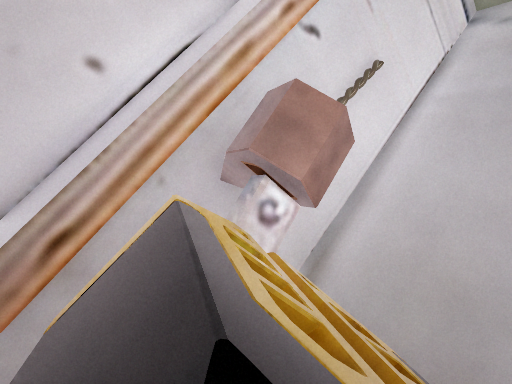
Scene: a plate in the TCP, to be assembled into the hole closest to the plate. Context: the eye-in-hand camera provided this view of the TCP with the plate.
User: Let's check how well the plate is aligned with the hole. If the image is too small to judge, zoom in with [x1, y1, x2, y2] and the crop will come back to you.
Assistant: [210, 90, 380, 260]
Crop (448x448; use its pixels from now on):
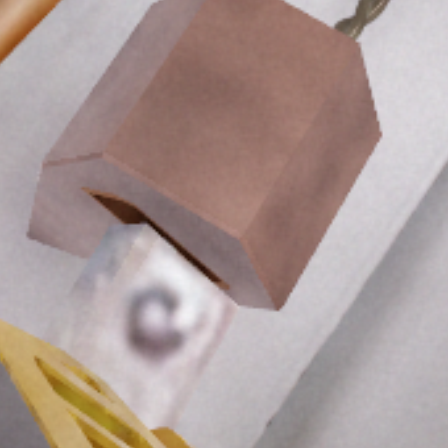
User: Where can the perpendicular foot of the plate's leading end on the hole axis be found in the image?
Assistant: (140, 265)
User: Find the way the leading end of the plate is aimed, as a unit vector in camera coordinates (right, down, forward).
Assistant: [0.48, -0.82, 0.31]
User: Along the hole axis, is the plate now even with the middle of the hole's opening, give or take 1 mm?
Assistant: No
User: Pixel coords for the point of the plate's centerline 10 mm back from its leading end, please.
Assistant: (137, 339)
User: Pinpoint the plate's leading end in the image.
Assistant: (182, 260)
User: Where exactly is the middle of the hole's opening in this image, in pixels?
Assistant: (157, 238)
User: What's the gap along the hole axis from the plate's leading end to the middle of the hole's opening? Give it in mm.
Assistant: 3.9 mm
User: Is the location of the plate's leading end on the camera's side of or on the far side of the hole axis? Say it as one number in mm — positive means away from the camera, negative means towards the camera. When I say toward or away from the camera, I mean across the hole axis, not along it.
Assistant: -10.7
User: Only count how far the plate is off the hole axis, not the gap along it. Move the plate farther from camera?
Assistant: Yes
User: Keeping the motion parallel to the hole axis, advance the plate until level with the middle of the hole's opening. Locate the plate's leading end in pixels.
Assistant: (200, 231)
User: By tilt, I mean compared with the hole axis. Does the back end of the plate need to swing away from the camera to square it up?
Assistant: Yes
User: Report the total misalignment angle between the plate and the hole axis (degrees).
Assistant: 4
